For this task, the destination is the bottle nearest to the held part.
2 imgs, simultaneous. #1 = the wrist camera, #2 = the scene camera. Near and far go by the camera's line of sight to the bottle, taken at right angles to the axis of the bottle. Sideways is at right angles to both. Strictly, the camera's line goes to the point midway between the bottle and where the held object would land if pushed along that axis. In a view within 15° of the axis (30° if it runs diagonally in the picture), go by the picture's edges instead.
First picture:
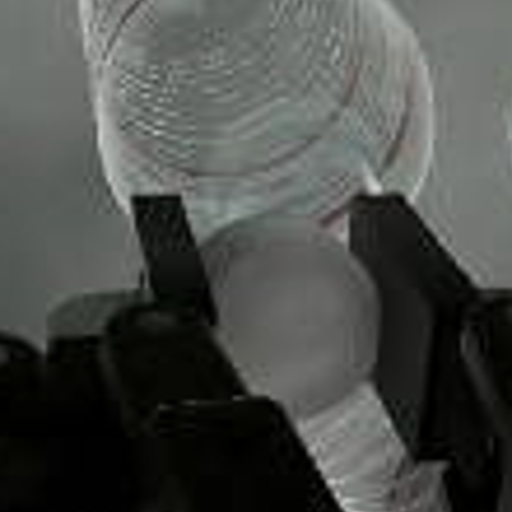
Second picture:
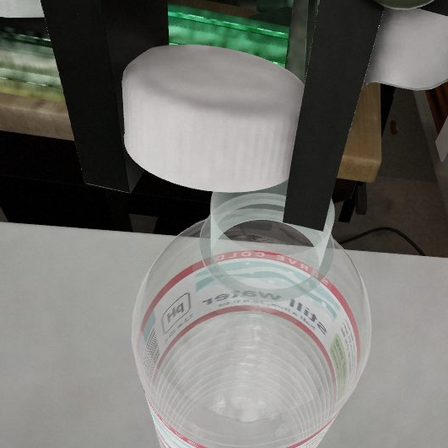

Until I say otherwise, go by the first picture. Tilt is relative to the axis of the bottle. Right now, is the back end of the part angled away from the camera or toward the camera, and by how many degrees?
Toward the camera, 11 degrees

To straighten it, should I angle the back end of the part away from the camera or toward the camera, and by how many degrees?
Away from the camera, 11 degrees

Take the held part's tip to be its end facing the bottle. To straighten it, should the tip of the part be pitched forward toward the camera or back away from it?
The tip should be pitched forward toward the camera.

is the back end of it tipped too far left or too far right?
right

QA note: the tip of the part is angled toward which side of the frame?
Left

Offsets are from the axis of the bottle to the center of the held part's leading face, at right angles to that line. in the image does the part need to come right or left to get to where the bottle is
right

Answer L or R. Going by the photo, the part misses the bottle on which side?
L

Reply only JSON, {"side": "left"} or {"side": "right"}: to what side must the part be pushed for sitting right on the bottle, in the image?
{"side": "right"}
